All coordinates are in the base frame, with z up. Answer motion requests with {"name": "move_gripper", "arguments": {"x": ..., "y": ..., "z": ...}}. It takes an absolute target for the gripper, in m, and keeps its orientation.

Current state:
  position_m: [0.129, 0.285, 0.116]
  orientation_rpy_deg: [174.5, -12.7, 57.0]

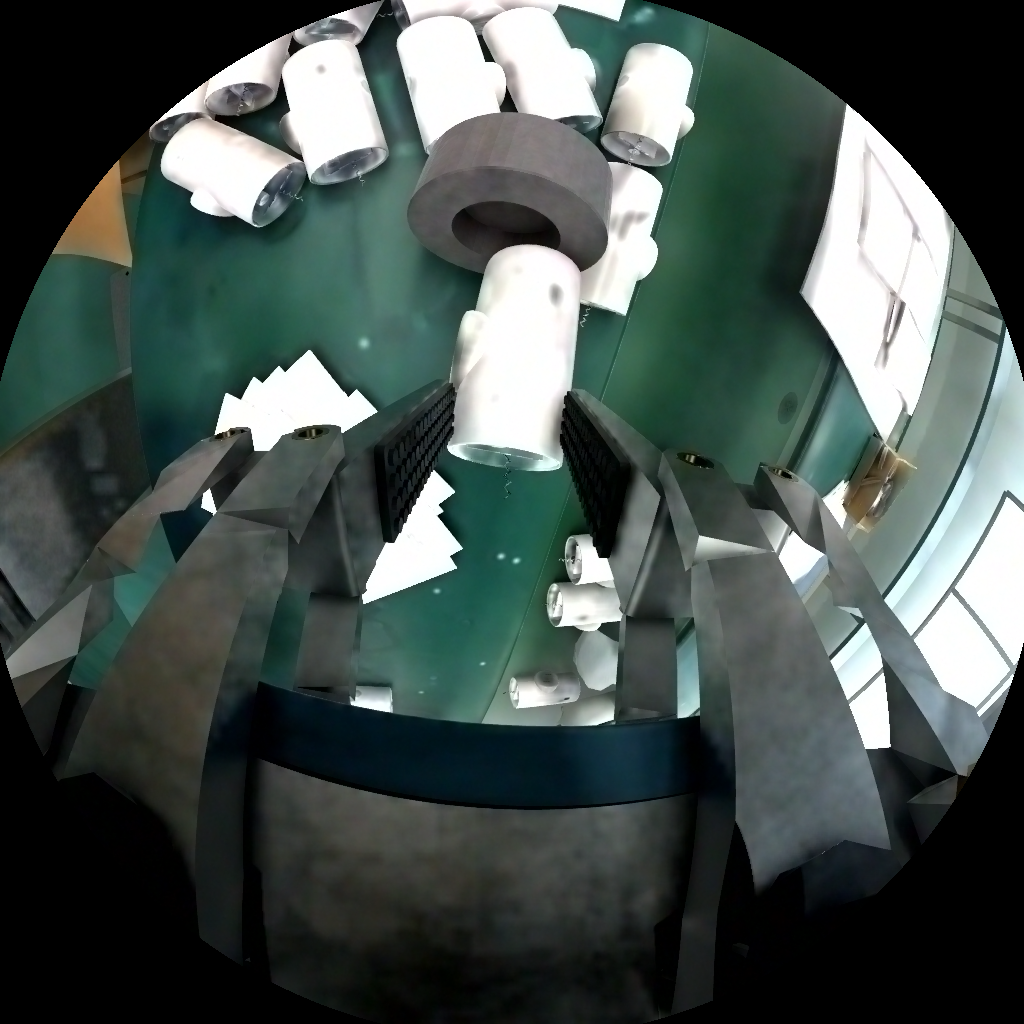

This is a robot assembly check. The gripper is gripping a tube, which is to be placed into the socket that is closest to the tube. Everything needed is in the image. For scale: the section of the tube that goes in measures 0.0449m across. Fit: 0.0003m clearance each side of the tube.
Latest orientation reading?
[174.5, -12.7, 57.0]
